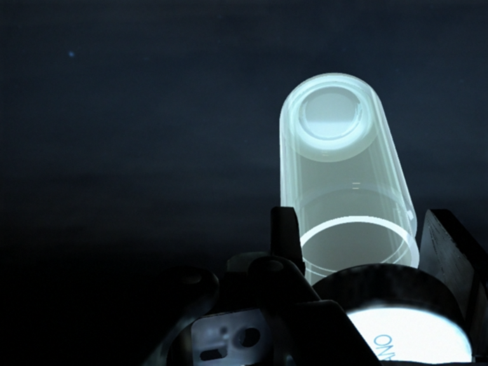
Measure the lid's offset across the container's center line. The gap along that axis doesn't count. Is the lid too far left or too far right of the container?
right

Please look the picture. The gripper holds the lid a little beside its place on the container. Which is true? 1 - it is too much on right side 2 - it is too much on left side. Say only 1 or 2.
1

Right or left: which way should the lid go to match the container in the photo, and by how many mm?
Left, 3 mm

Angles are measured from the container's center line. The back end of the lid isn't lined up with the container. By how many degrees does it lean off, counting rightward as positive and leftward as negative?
+2°

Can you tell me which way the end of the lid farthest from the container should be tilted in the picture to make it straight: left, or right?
Left

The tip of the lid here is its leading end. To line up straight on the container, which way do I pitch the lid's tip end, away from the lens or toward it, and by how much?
Toward the lens, 2°

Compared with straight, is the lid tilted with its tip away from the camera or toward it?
It's tilted with its tip away from the camera.
